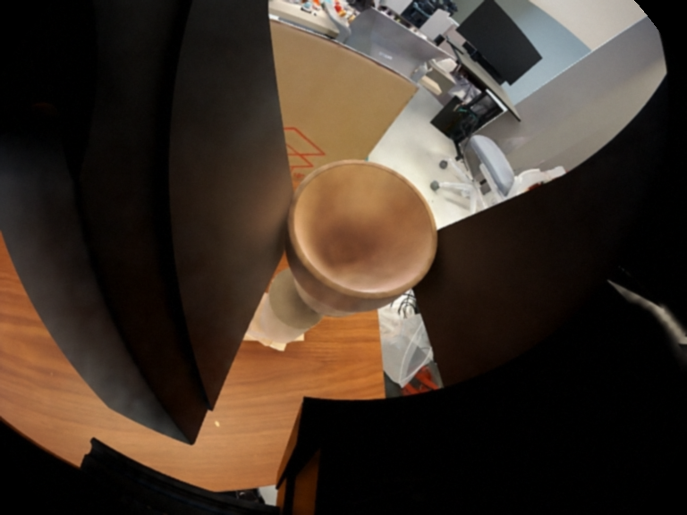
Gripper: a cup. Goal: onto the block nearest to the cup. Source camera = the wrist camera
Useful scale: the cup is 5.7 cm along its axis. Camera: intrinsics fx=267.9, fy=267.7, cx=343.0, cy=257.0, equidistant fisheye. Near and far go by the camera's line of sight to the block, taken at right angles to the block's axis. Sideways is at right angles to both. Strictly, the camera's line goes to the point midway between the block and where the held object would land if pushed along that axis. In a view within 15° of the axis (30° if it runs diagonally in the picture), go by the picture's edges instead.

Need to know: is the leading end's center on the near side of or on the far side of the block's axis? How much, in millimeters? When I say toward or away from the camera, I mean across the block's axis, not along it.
17.1 mm to the far side
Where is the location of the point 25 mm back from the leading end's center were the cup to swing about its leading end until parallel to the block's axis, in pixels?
(365, 259)
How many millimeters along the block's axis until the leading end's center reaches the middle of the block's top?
11.7 mm
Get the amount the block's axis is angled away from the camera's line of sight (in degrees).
24
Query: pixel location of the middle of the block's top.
(300, 297)
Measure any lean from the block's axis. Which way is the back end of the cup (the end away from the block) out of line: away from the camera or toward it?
Toward it
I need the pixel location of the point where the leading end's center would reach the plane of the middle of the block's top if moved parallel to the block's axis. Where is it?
(325, 280)
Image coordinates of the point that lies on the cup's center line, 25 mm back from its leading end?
(346, 258)
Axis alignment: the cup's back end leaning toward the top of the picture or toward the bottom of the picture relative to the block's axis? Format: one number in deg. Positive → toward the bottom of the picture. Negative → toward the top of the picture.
-9
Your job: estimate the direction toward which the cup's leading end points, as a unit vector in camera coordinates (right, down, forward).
[-0.19, 0.33, 0.92]
